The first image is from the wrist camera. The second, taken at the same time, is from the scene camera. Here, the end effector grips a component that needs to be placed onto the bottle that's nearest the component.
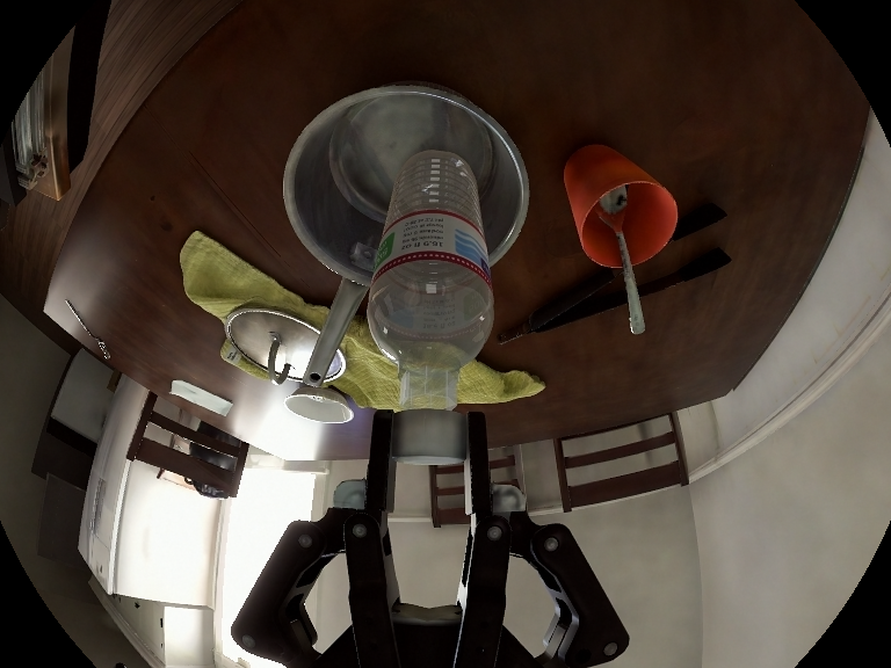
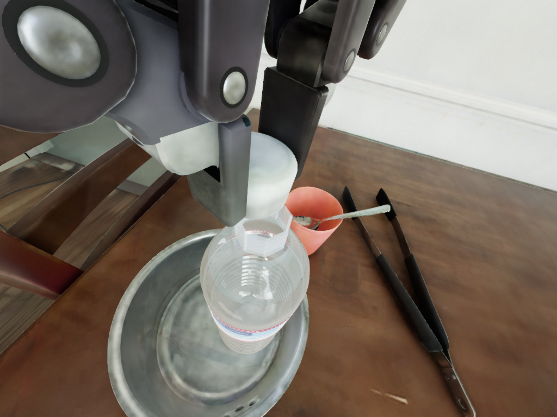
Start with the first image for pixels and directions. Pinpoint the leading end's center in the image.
(428, 418)
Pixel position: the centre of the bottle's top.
(428, 405)
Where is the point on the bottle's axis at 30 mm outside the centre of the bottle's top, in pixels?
(426, 474)
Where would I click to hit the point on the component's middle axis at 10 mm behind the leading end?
(428, 443)
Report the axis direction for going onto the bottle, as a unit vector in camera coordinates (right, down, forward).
[0.00, -0.81, 0.58]
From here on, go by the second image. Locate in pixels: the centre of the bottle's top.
(264, 216)
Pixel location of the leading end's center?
(251, 188)
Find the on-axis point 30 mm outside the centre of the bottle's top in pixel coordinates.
(273, 156)
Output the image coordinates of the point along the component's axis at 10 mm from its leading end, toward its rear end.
(254, 170)
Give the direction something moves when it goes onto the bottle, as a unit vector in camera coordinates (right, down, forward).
[-0.15, 0.65, 0.74]
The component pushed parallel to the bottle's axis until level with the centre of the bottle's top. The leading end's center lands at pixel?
(250, 204)
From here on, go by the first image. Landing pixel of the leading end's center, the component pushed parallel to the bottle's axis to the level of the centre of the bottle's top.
(428, 396)
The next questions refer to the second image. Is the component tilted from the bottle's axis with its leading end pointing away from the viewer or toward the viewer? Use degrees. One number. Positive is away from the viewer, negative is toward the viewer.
4
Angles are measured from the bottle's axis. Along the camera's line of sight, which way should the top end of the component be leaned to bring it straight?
Away from the camera
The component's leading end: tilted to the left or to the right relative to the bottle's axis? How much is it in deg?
5° left
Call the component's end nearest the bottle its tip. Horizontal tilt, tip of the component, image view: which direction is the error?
Left
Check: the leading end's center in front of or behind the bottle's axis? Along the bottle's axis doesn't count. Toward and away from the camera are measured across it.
behind
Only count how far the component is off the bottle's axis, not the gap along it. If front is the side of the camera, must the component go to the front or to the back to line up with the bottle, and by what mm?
To the front, 6.0 mm.
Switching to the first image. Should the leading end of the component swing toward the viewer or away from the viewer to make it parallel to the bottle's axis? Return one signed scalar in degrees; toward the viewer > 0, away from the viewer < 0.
-6
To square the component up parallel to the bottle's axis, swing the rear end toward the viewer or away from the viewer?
toward
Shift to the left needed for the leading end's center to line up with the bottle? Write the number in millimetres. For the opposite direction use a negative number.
0.3
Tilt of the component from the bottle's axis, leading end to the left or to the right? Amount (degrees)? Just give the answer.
0°
